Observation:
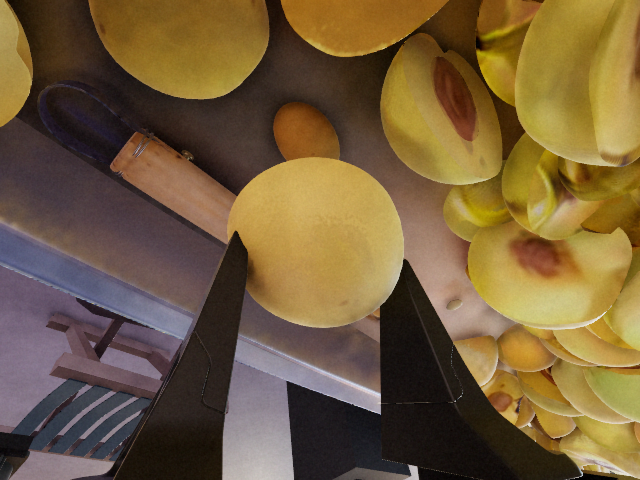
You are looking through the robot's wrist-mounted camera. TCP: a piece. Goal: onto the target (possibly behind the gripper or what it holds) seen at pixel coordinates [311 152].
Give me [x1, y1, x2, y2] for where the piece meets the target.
[180, 90, 430, 340]
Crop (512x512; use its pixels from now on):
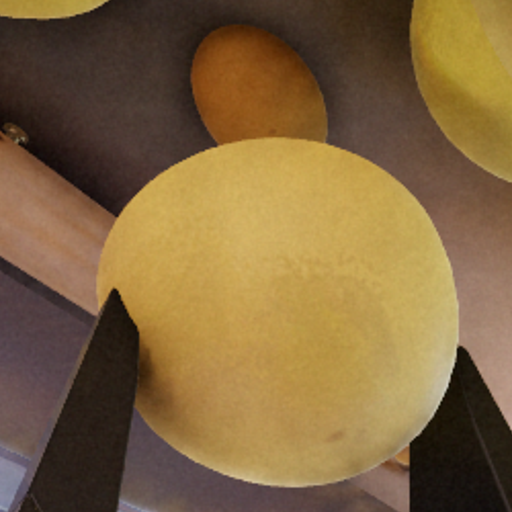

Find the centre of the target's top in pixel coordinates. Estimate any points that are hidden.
[270, 127]

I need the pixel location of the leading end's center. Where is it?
[285, 309]

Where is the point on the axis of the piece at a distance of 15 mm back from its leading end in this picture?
[305, 364]

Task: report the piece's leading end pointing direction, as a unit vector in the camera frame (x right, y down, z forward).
[-0.22, -0.60, 0.77]

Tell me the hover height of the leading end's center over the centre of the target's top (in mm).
52.8

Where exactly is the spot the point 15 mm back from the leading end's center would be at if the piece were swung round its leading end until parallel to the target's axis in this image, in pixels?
[299, 368]

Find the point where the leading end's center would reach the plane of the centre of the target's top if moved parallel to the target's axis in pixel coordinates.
[252, 167]

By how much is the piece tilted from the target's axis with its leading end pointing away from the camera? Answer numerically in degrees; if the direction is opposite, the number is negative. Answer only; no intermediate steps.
1

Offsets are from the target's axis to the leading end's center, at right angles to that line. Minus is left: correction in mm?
6.3 mm

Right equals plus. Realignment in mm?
6.3 mm

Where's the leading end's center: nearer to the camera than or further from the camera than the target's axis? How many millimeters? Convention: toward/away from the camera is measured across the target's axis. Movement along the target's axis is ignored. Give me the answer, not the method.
8.6 mm further

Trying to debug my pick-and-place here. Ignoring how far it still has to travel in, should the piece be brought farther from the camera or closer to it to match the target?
Closer

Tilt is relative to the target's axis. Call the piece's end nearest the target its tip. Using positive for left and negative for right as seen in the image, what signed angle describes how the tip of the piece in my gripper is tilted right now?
5°
